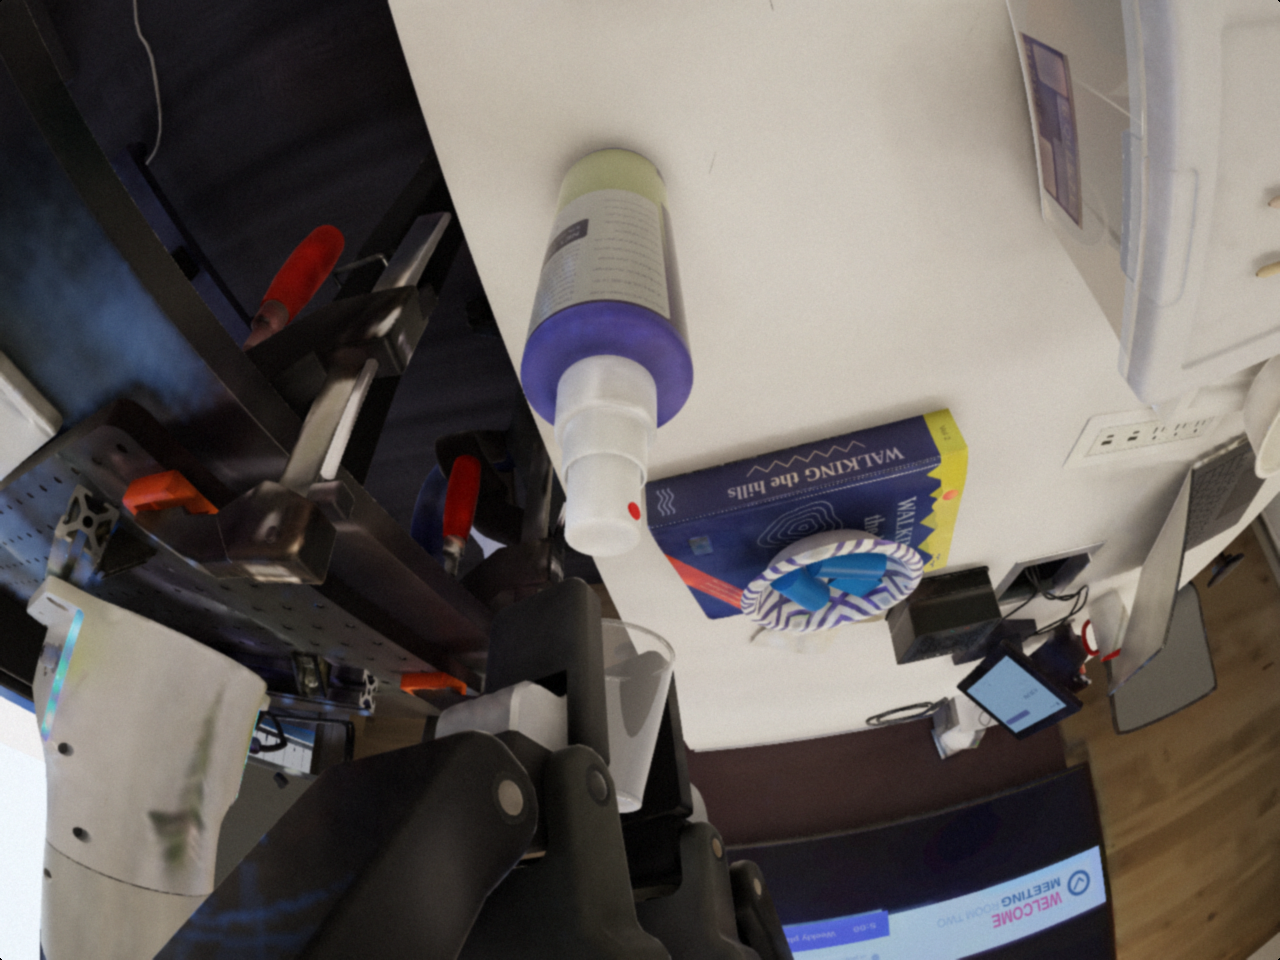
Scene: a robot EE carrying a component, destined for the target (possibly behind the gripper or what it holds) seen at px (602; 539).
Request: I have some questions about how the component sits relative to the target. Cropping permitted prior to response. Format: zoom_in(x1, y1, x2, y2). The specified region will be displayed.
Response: zoom_in(470, 450, 790, 770)
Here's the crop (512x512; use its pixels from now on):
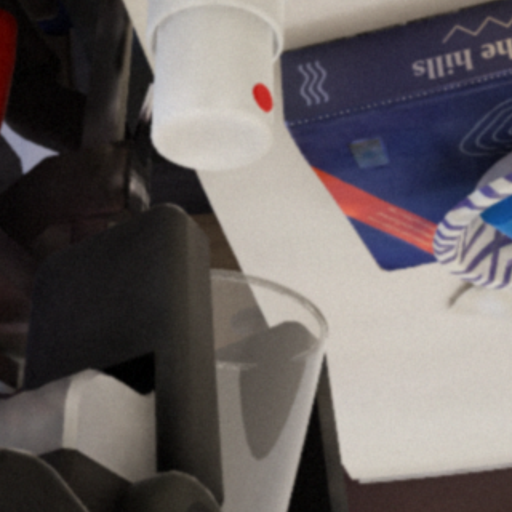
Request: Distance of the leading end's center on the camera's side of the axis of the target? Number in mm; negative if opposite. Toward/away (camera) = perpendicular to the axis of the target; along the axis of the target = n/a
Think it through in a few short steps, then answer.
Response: Leading end at (226, 321), target at (212, 143)
Gap along the axis ≈ 27.4 mm
Pushed straight on, it lands at (226, 136)
Its miss has a component of 6.7 px toward the camera
Scale that way ≈ 3.62 px/mm
Offset = 6.7 / 3.62 = 1.9 mm
So: 1.9
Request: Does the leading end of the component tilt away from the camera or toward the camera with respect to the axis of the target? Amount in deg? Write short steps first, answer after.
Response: Leading end at (226, 321)
10 mm back along its center line: (215, 392)
If it were straight, that would be at (226, 396)
The difference has a component of 2.8 px toward the camera
At about 2.01 px/mm, that's 2.8 / 2.01 = 1.4 mm
Its tail end leans asin(1.4 / 10) = 8° that way, so its leading end points away from the camera
So: Away, 8°
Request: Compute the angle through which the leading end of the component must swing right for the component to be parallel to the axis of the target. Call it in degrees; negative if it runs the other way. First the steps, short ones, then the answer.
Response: Leading end at (226, 321)
10 mm back along its center line: (215, 392)
If it were straight, that would be at (226, 396)
The difference has a component of 11.3 px left
At about 8.26 px/mm, that's 11.3 / 8.26 = 1.4 mm
Its tail end leans asin(1.4 / 10) = 8° that way, so its leading end points right
So: -8
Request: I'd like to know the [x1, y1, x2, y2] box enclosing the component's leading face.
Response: [126, 267, 328, 364]
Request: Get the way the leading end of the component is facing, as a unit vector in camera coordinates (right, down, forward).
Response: [0.11, -0.70, 0.71]
